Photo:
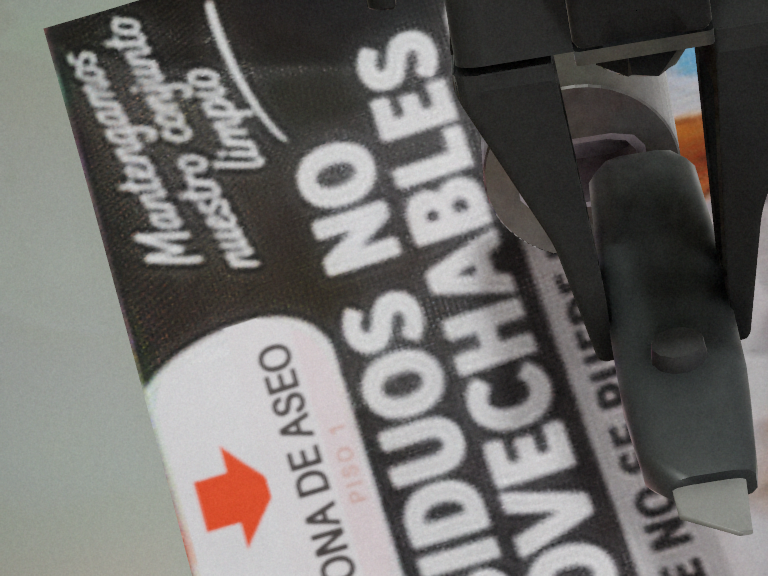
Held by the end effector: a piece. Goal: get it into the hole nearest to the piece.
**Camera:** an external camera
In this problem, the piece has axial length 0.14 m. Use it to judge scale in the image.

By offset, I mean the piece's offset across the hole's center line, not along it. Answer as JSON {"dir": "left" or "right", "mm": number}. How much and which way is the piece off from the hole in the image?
{"dir": "right", "mm": 13.4}

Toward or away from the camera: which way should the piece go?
Away from the camera

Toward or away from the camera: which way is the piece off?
Toward the camera
